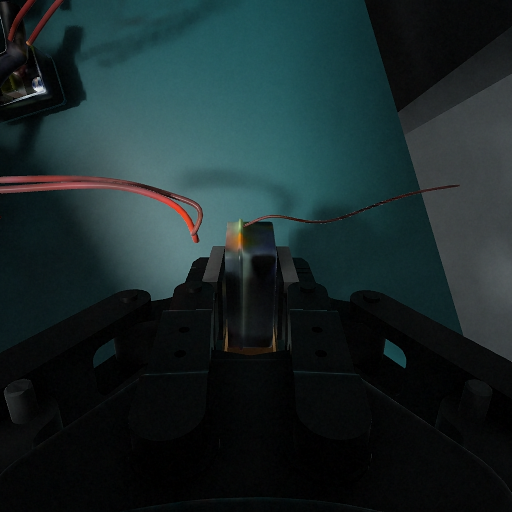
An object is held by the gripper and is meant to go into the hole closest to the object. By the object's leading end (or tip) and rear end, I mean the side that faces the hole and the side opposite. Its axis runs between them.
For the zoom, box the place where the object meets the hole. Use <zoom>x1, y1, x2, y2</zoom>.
<zoom>90, 160, 360, 430</zoom>
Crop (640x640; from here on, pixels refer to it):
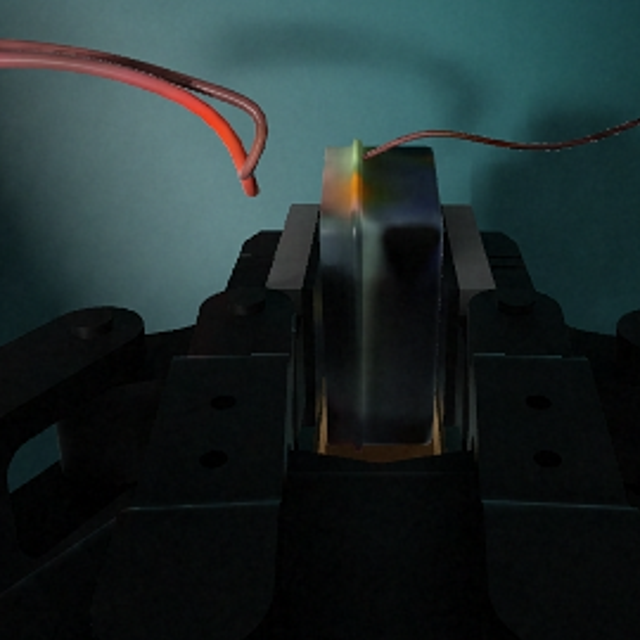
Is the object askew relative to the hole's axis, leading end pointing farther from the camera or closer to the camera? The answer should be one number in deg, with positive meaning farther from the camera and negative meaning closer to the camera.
8
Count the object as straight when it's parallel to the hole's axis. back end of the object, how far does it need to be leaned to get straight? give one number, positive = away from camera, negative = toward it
+8°
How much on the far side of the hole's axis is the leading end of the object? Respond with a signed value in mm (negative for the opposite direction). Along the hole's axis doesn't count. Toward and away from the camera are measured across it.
-0.3
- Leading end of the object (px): (378, 403)
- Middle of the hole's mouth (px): (379, 425)
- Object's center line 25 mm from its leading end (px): (378, 293)
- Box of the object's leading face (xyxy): [328, 355, 429, 458]
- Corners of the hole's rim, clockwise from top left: (325, 377), (433, 376), (443, 482), (315, 484)
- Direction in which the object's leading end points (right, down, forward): [-0.01, 0.83, 0.55]
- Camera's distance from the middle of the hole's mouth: 17.1 cm
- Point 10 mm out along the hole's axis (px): (379, 380)
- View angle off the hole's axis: 52°
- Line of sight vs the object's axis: 46°
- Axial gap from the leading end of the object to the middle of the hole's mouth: 5.3 mm
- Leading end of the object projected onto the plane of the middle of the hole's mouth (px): (378, 426)
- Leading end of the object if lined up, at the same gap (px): (379, 402)
